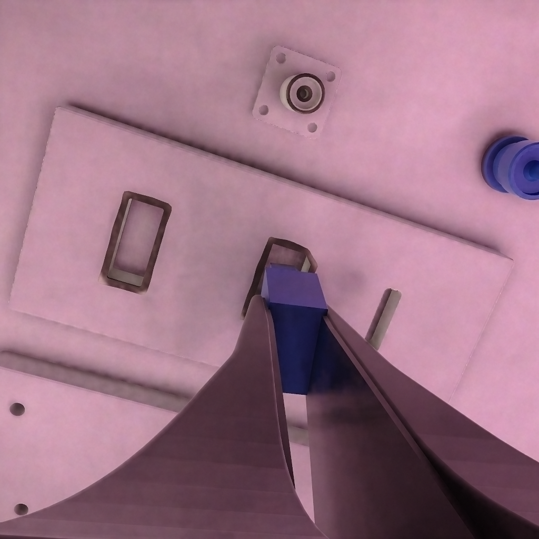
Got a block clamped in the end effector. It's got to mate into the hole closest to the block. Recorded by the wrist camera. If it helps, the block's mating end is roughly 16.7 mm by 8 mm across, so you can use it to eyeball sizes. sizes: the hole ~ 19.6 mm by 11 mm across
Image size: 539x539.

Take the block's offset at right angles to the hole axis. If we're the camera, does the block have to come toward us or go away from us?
toward us

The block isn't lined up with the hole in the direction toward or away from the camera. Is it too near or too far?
Too far

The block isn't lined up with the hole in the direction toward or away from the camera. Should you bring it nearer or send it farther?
Nearer

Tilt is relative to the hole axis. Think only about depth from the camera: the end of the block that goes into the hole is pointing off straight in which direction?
Toward the camera

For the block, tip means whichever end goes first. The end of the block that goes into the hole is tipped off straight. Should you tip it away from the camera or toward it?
away

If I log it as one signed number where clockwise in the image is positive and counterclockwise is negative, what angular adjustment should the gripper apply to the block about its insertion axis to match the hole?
10.6°

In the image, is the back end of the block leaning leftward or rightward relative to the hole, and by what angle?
Leftward, 3.3°

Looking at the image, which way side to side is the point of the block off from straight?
Right

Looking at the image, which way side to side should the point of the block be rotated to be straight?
Left
